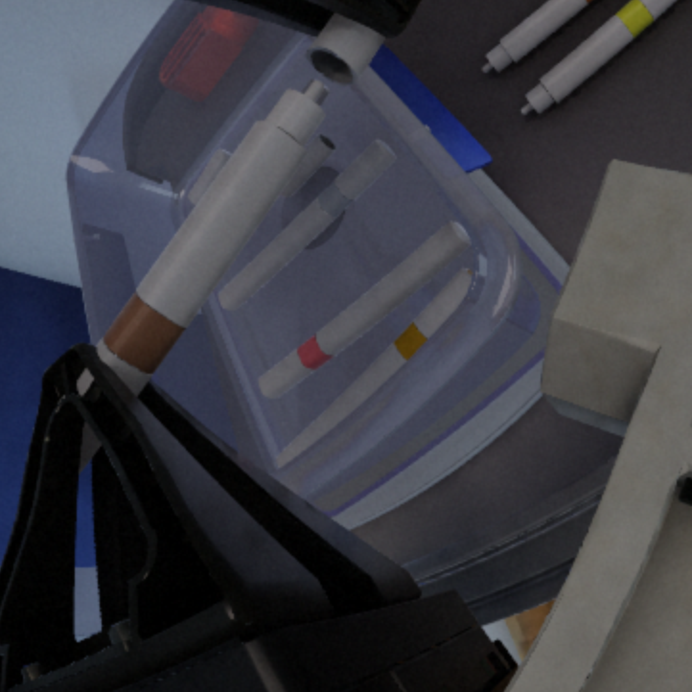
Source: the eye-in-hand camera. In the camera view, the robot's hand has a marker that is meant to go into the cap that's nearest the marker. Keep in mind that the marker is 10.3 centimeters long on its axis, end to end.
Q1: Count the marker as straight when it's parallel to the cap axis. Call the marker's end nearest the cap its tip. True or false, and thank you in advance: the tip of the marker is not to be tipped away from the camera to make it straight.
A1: False
